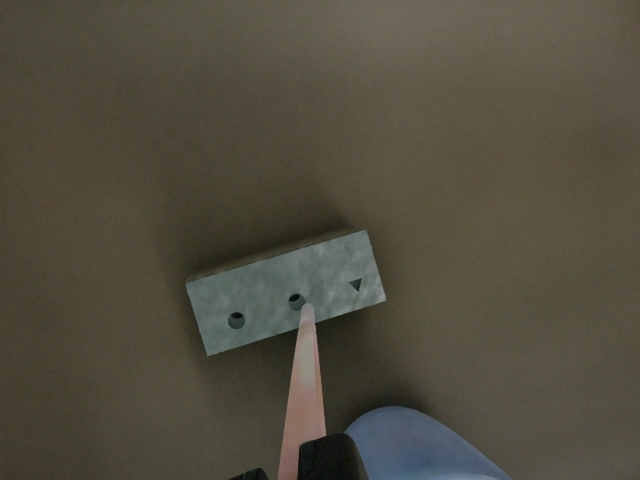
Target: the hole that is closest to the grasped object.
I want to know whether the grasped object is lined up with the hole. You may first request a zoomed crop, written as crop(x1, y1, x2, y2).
crop(250, 270, 350, 370)
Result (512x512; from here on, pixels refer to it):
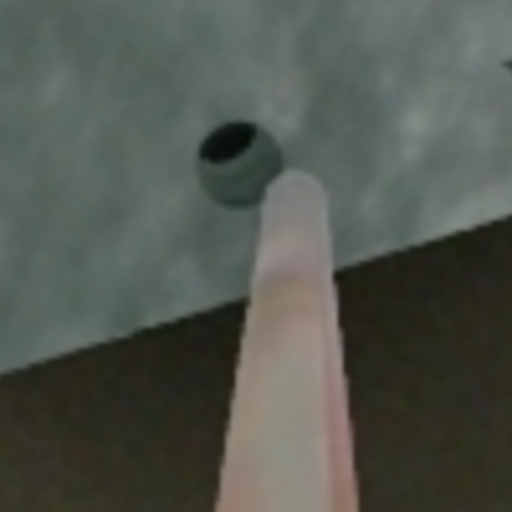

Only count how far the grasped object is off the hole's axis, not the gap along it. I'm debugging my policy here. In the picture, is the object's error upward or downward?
Downward

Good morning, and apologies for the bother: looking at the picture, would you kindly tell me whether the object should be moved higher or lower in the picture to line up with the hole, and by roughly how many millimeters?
Higher, by 1.6 mm

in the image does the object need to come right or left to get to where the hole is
left

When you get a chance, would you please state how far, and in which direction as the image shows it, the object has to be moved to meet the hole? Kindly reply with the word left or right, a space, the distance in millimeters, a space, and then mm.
left 3.8 mm

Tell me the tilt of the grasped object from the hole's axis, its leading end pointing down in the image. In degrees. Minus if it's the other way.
1

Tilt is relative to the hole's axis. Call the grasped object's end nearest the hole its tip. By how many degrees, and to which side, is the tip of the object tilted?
5° to the right

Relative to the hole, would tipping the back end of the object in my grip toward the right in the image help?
Yes

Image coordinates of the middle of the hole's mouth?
(240, 165)

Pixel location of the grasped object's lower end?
(295, 198)

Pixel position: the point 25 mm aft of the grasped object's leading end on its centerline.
(294, 246)

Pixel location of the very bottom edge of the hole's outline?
(240, 209)

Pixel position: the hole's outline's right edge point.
(284, 164)

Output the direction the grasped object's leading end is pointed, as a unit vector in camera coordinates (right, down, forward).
[-0.02, -0.04, 1.00]

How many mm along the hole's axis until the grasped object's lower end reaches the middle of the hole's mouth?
Unclear from nearly end-on: probably 0 to 11 mm. A side view would help.

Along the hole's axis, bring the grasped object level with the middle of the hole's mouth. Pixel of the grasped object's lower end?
(287, 184)
